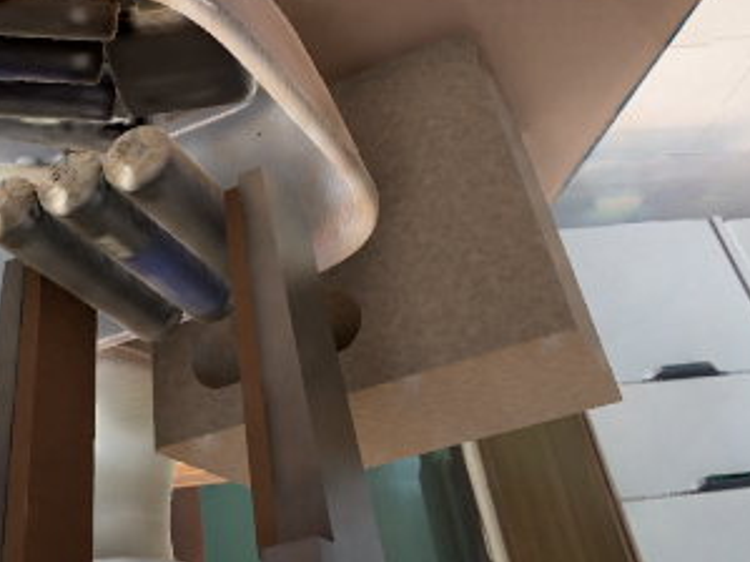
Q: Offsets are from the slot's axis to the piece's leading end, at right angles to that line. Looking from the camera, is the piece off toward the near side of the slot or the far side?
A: Far side

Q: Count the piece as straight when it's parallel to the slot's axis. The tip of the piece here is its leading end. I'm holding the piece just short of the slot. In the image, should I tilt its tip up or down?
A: Up

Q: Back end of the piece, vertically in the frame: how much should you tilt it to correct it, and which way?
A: 2.5°, down
